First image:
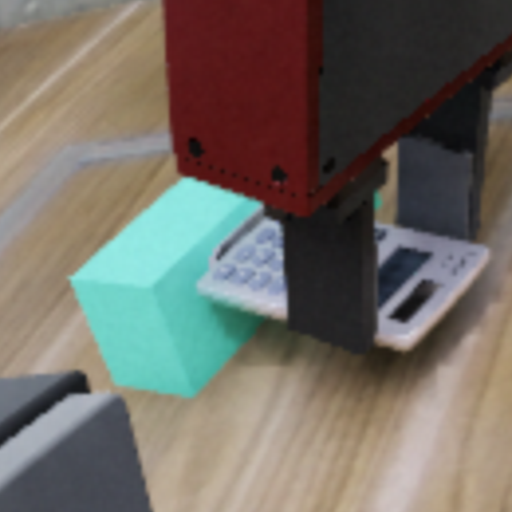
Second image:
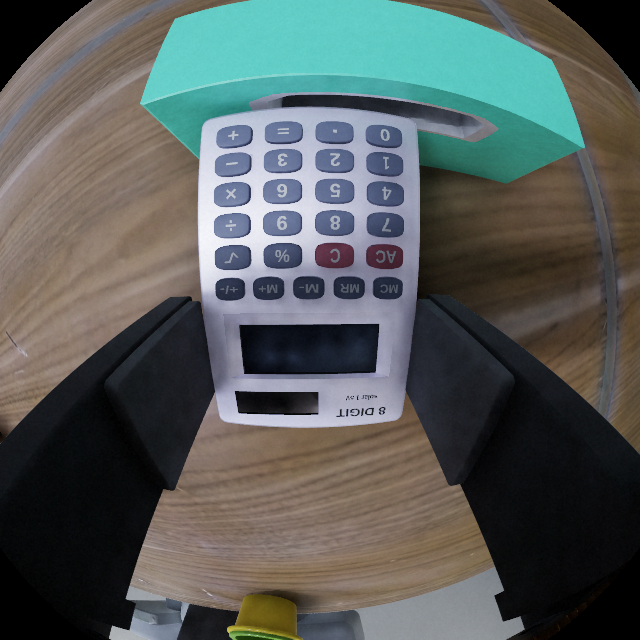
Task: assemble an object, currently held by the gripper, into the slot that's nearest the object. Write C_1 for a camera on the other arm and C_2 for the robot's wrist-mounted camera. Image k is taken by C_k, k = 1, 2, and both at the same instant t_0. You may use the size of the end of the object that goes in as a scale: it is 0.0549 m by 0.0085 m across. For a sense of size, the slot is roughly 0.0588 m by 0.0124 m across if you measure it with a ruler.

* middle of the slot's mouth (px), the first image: x=267, y=221
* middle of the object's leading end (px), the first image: x=239, y=248
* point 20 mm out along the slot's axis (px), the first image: x=311, y=225
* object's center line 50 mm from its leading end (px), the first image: x=357, y=276
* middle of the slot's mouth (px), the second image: x=381, y=111
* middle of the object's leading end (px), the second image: x=309, y=111
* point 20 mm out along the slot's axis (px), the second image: x=386, y=176
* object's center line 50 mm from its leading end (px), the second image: x=308, y=300
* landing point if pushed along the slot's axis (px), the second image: x=309, y=106
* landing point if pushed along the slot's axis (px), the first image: x=236, y=248

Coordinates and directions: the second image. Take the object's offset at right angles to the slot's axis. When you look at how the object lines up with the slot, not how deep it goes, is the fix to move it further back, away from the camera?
Yes

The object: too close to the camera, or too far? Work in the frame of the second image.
Too close

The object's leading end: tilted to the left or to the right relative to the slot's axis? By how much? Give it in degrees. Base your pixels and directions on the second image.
0°

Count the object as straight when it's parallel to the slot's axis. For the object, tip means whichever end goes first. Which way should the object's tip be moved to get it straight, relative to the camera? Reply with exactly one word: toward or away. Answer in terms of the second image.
away

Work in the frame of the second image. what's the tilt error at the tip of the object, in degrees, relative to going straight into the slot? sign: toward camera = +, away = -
+8°

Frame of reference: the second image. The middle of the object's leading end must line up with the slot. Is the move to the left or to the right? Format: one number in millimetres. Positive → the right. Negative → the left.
19

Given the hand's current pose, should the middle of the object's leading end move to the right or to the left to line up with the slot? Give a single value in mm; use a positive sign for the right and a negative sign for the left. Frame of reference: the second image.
19

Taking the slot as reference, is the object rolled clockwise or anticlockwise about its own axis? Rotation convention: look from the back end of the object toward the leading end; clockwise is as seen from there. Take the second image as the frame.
clockwise

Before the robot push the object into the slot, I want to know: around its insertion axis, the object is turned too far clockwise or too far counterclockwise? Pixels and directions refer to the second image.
Too far clockwise

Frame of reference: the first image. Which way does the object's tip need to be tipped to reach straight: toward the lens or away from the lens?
Away from the lens, by 5°.
